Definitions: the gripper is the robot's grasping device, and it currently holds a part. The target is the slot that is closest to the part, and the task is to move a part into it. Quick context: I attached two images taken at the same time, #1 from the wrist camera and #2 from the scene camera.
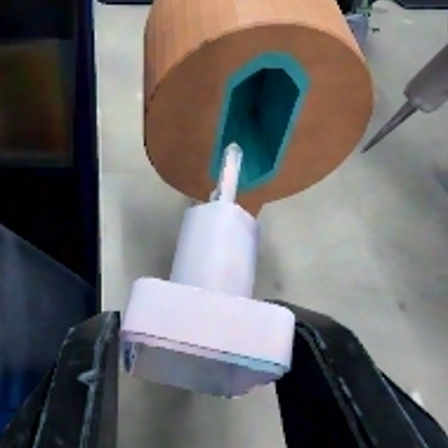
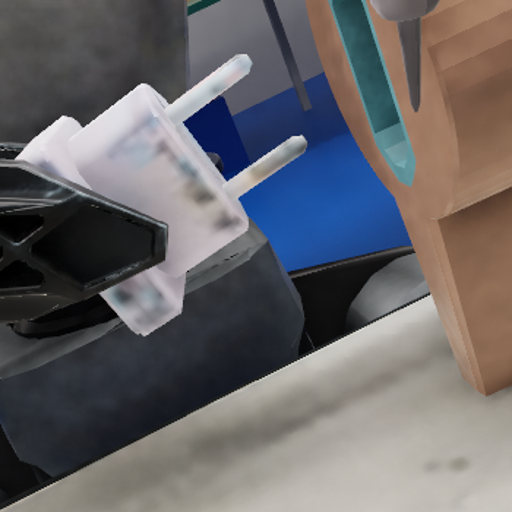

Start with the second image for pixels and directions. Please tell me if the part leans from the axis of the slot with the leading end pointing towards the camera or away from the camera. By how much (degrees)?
15° towards

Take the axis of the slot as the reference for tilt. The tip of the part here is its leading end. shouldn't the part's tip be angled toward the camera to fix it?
no

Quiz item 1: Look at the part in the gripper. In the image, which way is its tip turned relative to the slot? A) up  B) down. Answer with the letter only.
A

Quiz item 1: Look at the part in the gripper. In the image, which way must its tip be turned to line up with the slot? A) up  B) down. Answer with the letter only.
B

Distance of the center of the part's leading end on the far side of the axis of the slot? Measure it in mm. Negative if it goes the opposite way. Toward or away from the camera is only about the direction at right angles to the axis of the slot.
8.7
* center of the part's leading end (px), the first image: (225, 170)
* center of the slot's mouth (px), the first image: (254, 132)
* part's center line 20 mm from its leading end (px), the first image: (212, 245)
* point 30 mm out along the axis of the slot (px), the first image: (273, 222)
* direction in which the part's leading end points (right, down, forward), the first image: [0.22, -0.90, 0.37]
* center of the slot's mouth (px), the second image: (369, 74)
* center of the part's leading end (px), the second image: (278, 100)
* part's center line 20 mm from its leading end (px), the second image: (193, 160)
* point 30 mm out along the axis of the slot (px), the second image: (216, 145)
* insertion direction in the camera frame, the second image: [0.91, -0.42, -0.03]
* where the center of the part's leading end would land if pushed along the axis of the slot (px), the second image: (350, 66)
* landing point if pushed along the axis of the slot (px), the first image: (219, 128)
